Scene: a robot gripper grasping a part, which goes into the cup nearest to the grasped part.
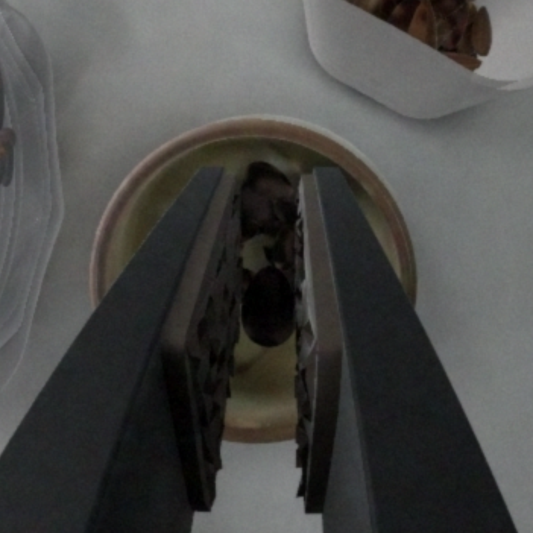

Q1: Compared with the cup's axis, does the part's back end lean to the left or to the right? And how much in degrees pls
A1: 4.7° right
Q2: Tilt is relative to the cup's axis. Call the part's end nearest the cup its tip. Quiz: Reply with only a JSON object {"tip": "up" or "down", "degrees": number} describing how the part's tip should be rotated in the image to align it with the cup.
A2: {"tip": "up", "degrees": 9.8}
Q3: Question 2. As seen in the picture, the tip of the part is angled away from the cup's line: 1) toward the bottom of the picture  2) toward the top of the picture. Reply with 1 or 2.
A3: 1
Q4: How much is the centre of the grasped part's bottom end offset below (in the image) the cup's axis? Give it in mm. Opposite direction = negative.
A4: 2.2
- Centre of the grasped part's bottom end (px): (269, 306)
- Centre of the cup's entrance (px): (248, 290)
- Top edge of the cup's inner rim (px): (248, 130)
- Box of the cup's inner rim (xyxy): [99, 131, 405, 435]
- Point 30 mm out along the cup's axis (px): (227, 329)
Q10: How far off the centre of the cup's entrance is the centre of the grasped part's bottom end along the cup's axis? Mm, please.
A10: Can't tell exactly when looking along the axis: about 0 to 5 mm. A look from the side would help.
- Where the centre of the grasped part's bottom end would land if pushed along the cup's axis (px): (270, 302)
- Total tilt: 10.9°
